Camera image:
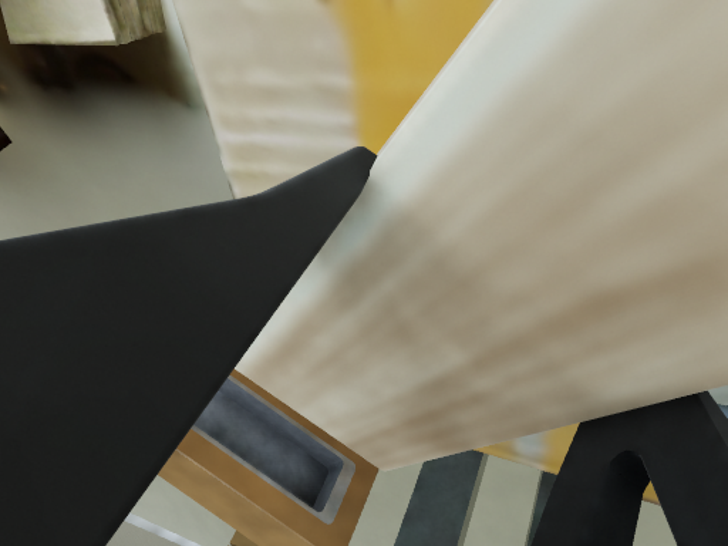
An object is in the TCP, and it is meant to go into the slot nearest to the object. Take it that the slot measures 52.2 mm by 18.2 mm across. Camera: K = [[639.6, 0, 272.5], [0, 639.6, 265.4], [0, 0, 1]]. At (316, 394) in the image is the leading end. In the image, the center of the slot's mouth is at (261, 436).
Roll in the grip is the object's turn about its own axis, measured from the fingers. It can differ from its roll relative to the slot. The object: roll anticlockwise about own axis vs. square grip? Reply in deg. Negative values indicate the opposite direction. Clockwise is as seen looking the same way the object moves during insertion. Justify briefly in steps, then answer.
Across its leading end, its midline runs from (237, 339) to (396, 449)
Square in the fingers, that would run from (236, 340) to (396, 448)
So it's rolled about 1° clockwise
Answer: -1
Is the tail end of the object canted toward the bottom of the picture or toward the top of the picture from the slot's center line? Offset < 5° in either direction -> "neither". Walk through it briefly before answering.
Leading end at (316, 394)
50 mm back along its center line: (408, 335)
If it were straight, that would be at (431, 304)
The difference has a component of 34.9 px toward the bottom of the picture
At about 4.89 px/mm, that's 34.9 / 4.89 = 7.1 mm
Its tail end leans asin(7.1 / 50) = 8° that way, so its leading end points toward the top of the picture
Answer: Down
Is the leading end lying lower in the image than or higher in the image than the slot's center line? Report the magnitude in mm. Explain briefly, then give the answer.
Leading end at (316, 394), slot at (261, 436)
Gap along the axis ≈ 36.5 mm
Pushed straight in, it lands at (263, 436)
Its miss has a component of 0.5 px toward the bottom of the picture
Scale that way ≈ 3.37 px/mm
Offset = 0.5 / 3.37 = 0.1 mm
Answer: 0.1 mm lower
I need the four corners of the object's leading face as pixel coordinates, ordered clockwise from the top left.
(251, 318), (407, 425), (384, 474), (222, 362)
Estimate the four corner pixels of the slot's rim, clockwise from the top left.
(204, 361), (345, 461), (321, 514), (171, 409)
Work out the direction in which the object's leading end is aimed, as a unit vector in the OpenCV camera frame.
[-0.27, 0.39, 0.88]
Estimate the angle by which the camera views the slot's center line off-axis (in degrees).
27
